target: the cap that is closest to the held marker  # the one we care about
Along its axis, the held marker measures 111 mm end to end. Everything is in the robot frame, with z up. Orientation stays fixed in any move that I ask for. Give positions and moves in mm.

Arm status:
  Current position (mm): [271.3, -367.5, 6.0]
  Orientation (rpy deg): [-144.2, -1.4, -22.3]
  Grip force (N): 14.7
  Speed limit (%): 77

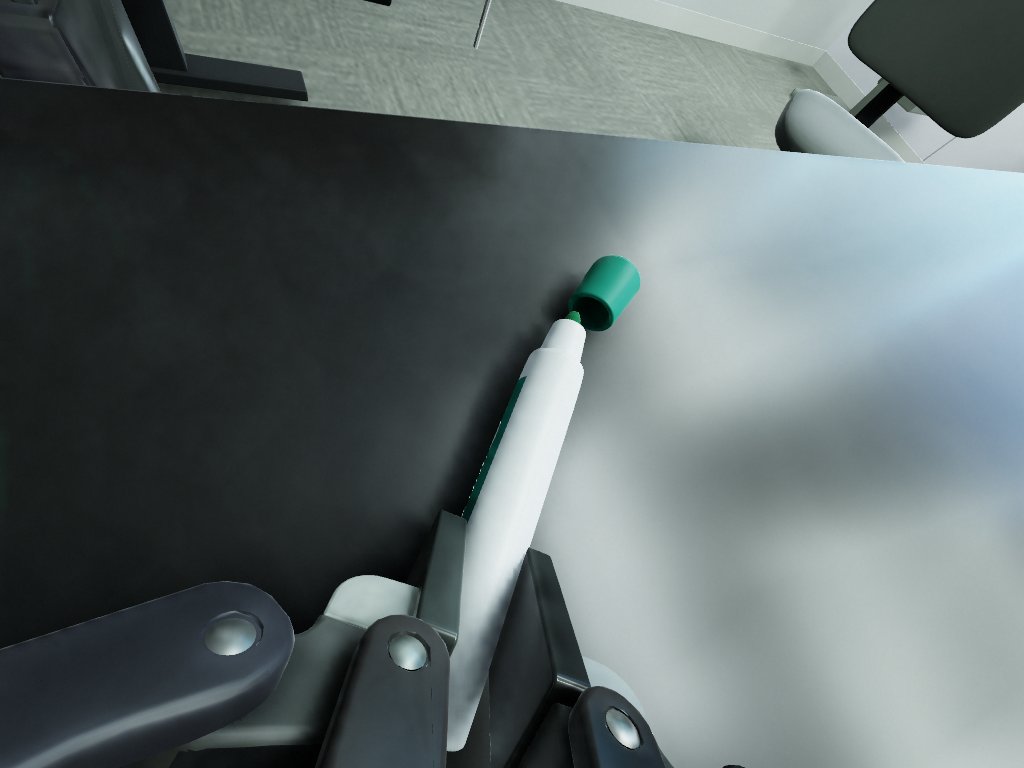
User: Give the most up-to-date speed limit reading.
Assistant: 77%
